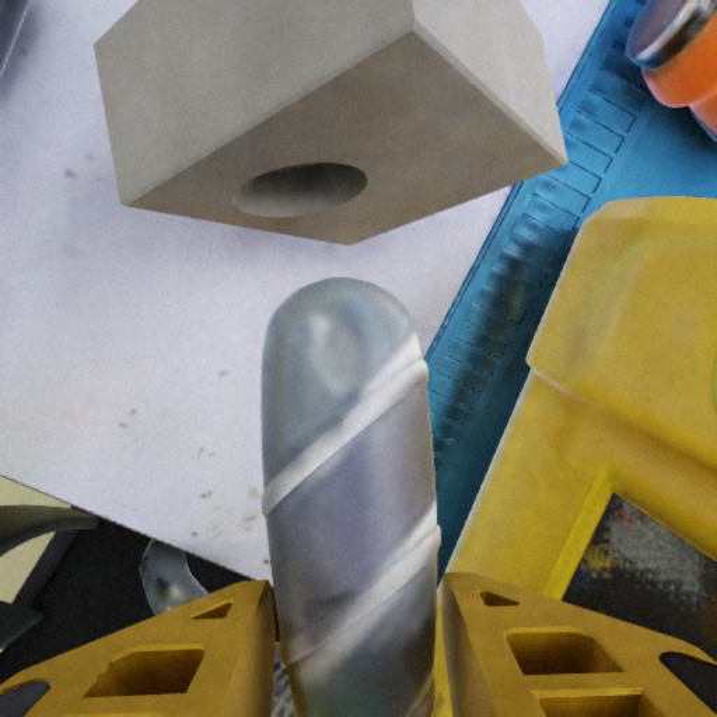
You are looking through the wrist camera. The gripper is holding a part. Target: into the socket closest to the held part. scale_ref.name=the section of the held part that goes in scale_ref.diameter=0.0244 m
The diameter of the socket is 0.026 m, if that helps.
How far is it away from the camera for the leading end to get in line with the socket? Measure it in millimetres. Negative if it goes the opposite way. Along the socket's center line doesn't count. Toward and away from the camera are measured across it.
16.1
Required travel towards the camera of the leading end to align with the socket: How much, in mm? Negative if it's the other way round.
-16.1
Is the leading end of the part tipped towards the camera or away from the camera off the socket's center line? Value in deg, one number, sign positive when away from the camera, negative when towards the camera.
5
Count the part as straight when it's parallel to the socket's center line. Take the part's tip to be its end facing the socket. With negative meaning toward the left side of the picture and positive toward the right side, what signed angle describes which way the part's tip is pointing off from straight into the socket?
+7°
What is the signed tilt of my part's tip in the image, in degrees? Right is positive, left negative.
7°
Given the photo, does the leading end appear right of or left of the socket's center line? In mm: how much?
3.4 mm right
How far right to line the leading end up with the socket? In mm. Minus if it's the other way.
-3.4
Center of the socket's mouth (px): [301, 193]
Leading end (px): [337, 282]
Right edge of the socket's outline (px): [367, 181]
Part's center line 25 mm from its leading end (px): [346, 439]
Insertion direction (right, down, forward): [-0.18, -0.98, 0.05]
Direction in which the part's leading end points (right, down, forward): [-0.06, -0.99, 0.14]
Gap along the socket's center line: 21.4 mm
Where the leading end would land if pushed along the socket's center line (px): [313, 153]
